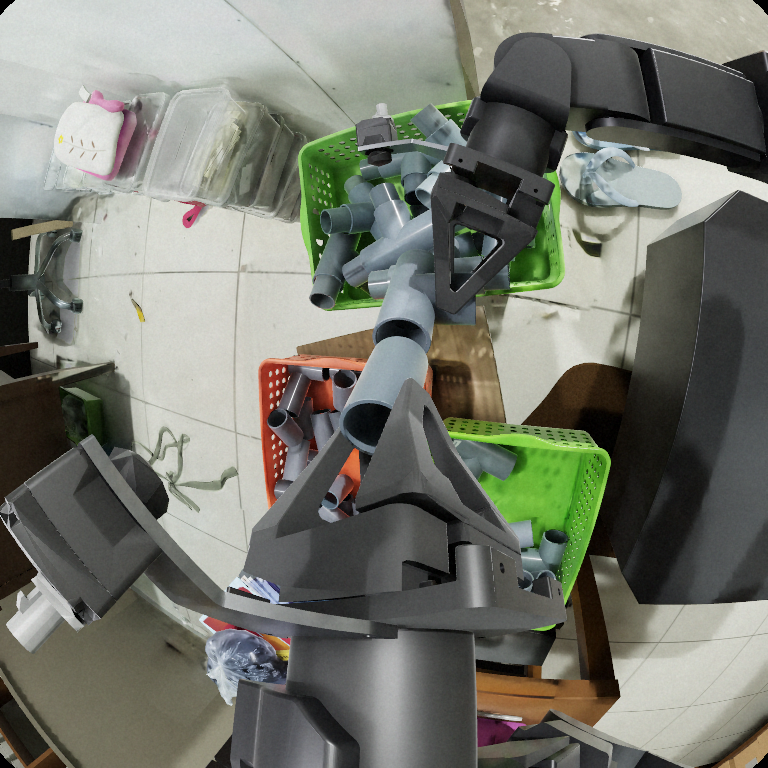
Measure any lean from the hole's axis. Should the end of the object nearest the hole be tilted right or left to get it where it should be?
left

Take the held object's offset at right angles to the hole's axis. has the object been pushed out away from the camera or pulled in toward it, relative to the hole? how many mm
pulled in toward the camera, 18 mm

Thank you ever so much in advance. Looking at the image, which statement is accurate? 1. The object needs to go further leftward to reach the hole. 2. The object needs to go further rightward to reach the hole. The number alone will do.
1

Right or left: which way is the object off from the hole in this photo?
It's off to the right.

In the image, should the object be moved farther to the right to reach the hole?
No

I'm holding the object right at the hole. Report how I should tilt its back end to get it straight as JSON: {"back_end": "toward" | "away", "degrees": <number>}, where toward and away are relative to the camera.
{"back_end": "away", "degrees": 13.5}
